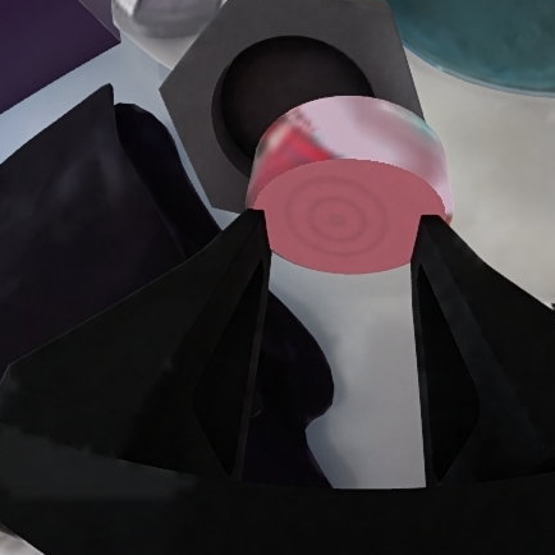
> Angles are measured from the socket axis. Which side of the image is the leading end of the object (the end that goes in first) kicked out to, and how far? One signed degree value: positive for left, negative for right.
3.6°
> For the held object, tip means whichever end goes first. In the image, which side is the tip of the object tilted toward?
Left
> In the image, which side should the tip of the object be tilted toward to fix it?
Right
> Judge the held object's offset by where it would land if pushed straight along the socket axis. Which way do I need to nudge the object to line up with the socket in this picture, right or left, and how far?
Left, 17.1 mm
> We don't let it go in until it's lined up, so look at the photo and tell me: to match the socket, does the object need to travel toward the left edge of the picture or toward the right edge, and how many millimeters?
Toward the left edge, 17.1 mm
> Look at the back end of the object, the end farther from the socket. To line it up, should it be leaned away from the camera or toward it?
Toward it
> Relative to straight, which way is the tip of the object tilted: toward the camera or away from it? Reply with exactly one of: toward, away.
toward
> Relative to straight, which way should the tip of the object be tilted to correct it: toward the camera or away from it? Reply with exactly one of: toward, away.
away
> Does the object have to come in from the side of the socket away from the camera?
Yes
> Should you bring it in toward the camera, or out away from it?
In toward the camera
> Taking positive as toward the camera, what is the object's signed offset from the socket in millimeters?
-2.3 mm
